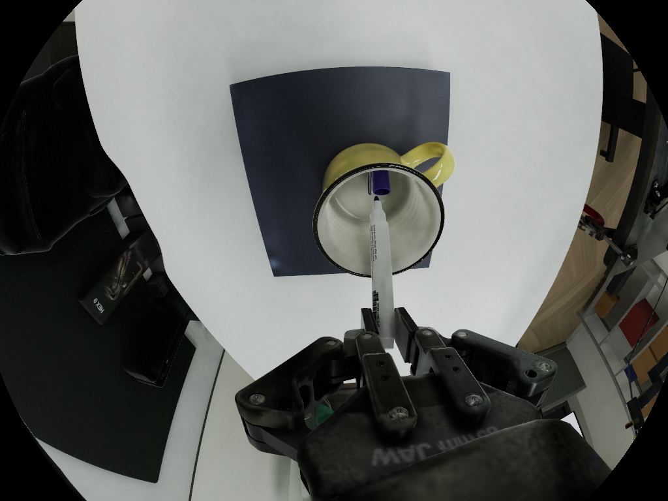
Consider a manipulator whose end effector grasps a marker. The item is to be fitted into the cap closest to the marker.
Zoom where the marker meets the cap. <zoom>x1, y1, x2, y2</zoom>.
<zoom>300, 150, 400, 250</zoom>
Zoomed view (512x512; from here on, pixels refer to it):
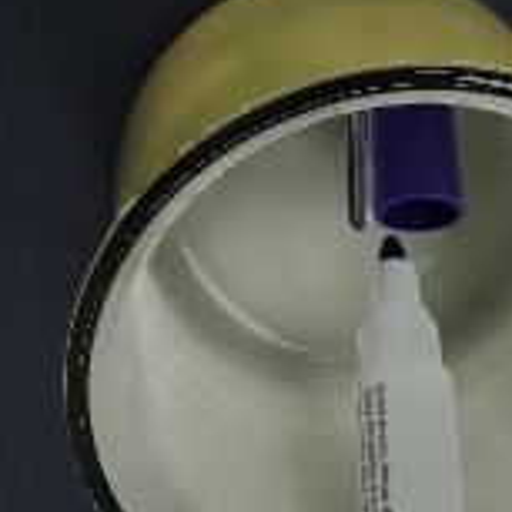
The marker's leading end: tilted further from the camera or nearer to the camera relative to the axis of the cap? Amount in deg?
Further, 15 degrees
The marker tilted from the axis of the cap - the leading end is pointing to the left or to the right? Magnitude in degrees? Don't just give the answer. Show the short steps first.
Leading end at (390, 236)
30 mm back along its center line: (403, 391)
If it were straight, that would be at (399, 411)
The difference has a component of 5.3 px to the right
At about 6.45 px/mm, that's 5.3 / 6.45 = 0.8 mm
Its back end leans asin(0.8 / 30) = 2° that way, so its leading end points to the left
Answer: Left, 2 degrees
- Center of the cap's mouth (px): (419, 215)
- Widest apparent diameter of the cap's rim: 79 px
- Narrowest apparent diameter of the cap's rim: 32 px
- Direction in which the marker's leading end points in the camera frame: [0.03, -0.90, 0.44]
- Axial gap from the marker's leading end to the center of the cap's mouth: 4.9 mm
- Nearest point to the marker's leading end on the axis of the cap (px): (421, 241)
